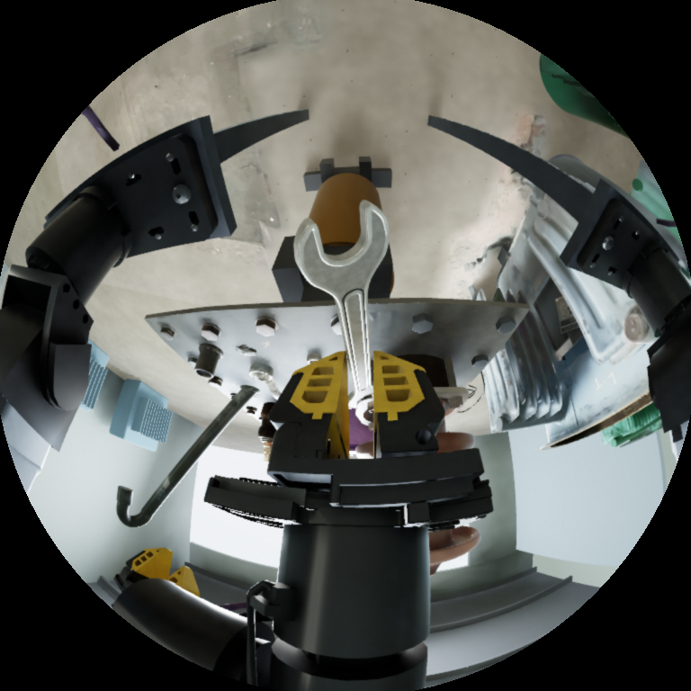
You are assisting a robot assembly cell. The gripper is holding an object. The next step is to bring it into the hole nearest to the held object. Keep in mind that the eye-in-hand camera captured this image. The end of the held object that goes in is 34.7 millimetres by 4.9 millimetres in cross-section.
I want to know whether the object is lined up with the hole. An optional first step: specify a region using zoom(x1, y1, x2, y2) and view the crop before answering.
zoom(270, 300, 440, 470)
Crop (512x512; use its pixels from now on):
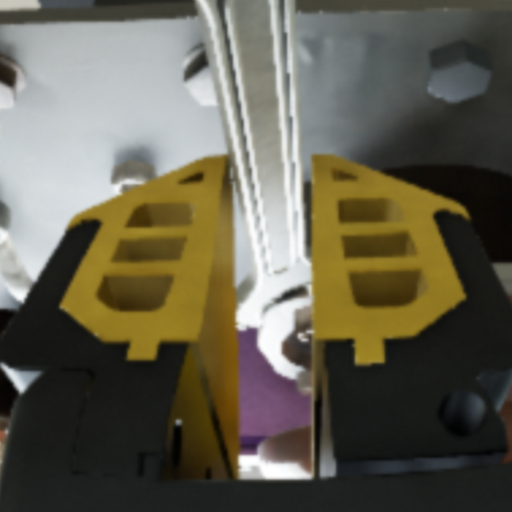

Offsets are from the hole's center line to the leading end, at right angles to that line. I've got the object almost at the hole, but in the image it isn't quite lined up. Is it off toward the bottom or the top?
top

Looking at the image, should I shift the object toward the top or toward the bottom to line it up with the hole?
Shift it toward the bottom of the image.

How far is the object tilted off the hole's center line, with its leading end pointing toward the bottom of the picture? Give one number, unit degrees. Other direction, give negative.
-3

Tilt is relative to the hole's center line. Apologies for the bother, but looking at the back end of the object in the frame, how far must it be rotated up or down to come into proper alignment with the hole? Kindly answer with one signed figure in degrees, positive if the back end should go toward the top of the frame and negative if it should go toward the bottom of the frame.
+3°

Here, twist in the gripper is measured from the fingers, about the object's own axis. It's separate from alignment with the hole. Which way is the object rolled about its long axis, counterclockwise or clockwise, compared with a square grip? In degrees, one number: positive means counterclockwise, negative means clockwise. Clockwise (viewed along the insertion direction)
27

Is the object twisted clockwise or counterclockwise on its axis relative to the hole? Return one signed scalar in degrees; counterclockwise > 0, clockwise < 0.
27

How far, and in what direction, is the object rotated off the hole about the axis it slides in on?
27 degrees counterclockwise

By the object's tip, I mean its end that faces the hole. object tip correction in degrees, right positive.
-2

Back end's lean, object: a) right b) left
b
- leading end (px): [284, 304]
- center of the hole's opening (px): [270, 442]
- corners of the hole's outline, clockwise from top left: [232, 435], [309, 435], [309, 448], [232, 448]
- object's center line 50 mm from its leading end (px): [277, 245]

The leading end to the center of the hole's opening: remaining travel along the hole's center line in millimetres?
Can't tell exactly when looking along the axis: roughly 130 to 167 mm. A side view would settle it.
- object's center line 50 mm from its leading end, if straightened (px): [282, 233]
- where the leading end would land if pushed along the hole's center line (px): [286, 403]
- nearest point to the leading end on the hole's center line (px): [259, 365]
